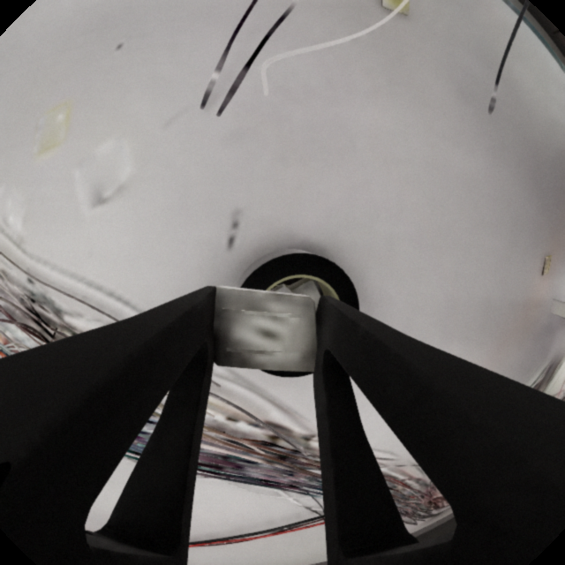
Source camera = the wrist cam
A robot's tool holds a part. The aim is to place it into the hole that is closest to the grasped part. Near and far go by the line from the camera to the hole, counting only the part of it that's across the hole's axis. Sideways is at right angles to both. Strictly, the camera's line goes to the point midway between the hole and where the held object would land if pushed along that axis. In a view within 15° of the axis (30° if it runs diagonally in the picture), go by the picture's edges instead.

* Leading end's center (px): [265, 325]
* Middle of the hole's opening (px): [299, 320]
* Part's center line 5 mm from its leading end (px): [266, 329]
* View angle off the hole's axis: 25°
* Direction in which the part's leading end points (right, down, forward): [-0.09, -0.02, 1.00]
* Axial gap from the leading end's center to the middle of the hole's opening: 32.1 mm
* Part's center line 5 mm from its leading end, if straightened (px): [268, 332]

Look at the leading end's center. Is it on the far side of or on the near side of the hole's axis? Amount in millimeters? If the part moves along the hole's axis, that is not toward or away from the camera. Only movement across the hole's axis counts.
Near side, 18.3 mm

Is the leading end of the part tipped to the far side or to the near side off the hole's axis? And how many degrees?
Far side, 12°

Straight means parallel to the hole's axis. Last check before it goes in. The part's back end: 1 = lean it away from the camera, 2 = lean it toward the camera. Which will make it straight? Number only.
1
